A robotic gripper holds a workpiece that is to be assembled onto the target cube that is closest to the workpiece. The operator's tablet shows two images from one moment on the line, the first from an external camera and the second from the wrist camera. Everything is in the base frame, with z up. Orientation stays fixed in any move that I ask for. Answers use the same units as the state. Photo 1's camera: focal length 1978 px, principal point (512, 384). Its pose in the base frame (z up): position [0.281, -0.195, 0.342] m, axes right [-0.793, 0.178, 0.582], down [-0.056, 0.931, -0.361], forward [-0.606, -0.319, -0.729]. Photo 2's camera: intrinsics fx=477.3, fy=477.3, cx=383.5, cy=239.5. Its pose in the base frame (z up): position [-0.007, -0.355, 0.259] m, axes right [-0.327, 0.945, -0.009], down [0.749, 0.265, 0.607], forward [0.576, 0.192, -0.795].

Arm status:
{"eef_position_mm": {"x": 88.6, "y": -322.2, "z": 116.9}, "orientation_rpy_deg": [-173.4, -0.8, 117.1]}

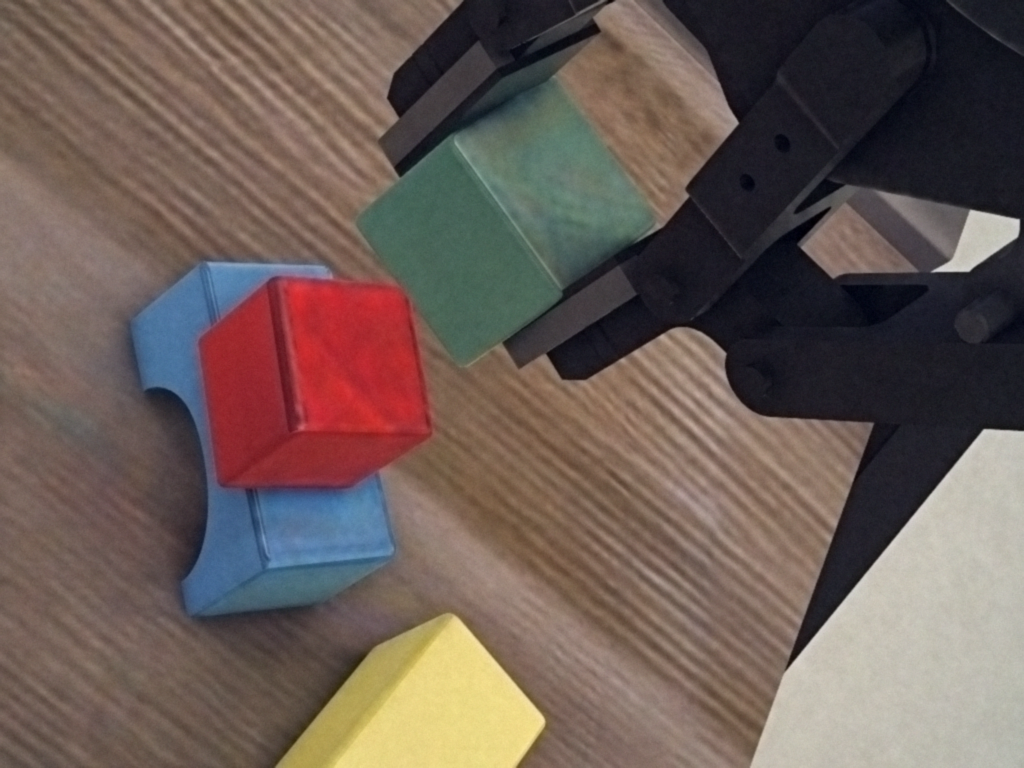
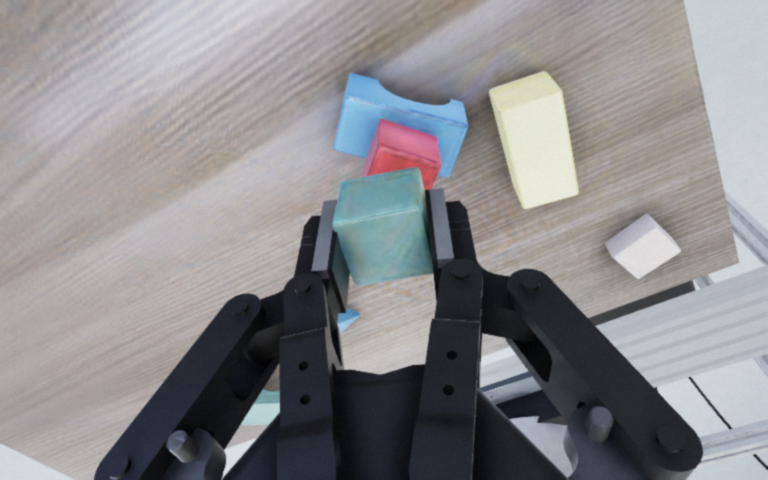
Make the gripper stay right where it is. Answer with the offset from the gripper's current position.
{"x": 0.0, "y": 0.0, "z": 0.0}

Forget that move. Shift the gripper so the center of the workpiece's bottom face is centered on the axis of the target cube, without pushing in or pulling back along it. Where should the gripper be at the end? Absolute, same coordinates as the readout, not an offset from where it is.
{"x": 92.6, "y": -315.6, "z": 116.9}
